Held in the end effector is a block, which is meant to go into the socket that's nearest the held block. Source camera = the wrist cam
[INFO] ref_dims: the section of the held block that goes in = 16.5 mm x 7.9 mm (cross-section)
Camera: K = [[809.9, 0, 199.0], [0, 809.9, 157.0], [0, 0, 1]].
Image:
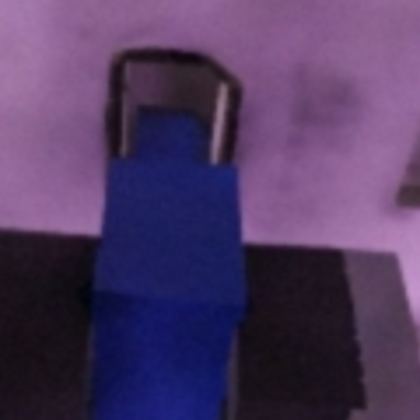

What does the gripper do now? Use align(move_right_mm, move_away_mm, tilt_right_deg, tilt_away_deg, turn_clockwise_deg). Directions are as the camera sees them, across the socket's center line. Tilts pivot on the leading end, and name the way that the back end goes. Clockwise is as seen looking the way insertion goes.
align(0.1, -1.8, 0, 0, 0)

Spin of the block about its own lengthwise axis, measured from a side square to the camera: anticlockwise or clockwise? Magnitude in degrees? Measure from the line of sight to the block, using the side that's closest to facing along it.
2° clockwise

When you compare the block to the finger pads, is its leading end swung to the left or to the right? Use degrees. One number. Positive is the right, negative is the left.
0

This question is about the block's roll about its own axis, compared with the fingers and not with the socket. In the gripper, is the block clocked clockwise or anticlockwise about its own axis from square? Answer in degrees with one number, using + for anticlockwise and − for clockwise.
-1
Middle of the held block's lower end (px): (168, 166)
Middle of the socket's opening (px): (171, 139)
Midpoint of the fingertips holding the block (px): (164, 269)
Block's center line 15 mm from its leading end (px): (163, 274)
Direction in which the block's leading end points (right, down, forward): [0.00, -0.67, 0.74]
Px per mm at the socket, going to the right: 9.2
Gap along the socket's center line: 2.4 mm
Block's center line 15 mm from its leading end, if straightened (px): (163, 274)
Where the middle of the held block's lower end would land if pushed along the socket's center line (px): (169, 151)
